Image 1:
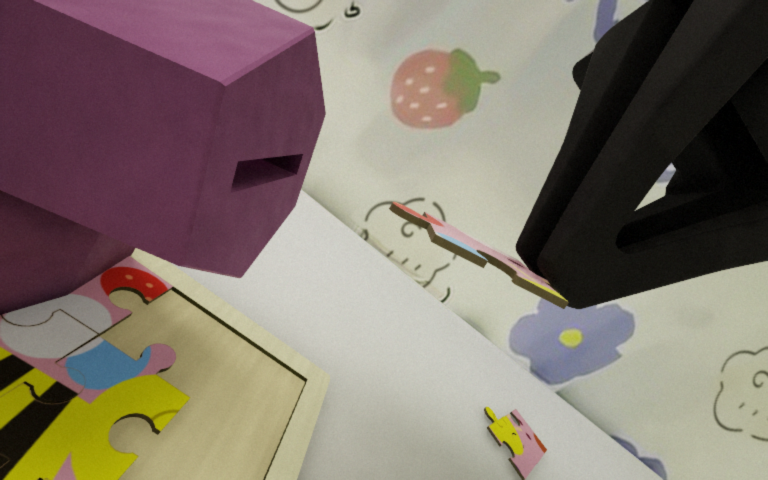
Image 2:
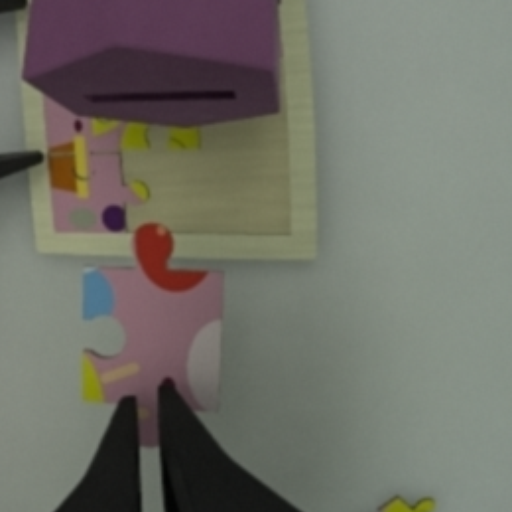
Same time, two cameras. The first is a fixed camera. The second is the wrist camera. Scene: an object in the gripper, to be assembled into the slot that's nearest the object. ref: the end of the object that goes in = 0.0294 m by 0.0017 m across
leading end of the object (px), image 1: x=390, y=205
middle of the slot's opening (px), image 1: x=274, y=169
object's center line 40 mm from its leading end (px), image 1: x=538, y=280
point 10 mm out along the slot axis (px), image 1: x=314, y=187
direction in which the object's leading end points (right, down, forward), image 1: [-0.89, -0.44, -0.09]
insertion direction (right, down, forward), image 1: [-0.92, -0.40, -0.02]
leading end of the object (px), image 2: x=152, y=222
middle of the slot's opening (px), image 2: x=158, y=96
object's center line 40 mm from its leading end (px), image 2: x=151, y=409
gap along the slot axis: 27.8 mm
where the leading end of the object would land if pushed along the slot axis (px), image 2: x=159, y=92
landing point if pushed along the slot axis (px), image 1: x=279, y=156
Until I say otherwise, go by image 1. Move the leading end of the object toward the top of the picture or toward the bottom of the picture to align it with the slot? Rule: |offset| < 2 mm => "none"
down
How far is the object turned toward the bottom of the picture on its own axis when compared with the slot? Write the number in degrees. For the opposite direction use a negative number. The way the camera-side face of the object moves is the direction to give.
-5
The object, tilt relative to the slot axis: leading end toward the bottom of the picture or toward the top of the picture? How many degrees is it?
up, 3°
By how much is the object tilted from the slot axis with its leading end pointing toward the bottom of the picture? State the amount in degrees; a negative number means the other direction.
-3
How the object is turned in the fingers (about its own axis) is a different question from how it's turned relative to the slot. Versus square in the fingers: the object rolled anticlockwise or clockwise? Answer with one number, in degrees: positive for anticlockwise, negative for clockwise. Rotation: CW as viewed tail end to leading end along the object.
14
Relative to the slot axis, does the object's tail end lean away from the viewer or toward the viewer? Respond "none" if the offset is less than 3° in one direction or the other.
away
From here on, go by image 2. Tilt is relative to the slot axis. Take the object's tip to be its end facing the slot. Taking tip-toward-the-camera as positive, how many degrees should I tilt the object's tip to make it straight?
-3 degrees
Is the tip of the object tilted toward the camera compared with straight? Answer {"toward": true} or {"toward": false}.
{"toward": true}
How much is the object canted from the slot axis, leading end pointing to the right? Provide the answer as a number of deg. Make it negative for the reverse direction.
-4
